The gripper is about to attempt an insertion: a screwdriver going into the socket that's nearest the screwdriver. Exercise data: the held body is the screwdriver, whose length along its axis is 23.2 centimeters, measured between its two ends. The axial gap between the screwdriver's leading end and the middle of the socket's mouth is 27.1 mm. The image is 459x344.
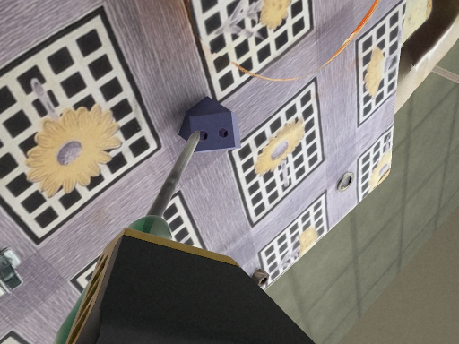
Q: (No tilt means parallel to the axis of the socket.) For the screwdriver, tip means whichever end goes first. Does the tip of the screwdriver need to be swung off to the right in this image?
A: Yes.
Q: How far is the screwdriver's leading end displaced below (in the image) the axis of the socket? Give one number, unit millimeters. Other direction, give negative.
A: -1.3
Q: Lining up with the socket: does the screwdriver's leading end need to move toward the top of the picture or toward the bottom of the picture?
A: Down
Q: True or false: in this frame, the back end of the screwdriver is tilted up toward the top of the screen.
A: False
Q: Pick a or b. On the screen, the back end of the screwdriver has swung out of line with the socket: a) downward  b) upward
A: a
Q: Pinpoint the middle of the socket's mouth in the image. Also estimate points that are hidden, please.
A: (202, 135)
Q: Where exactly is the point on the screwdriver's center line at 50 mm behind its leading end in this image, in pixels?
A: (186, 153)
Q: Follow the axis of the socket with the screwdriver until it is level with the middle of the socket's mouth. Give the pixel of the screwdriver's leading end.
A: (205, 133)
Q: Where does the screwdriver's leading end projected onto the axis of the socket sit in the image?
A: (194, 134)
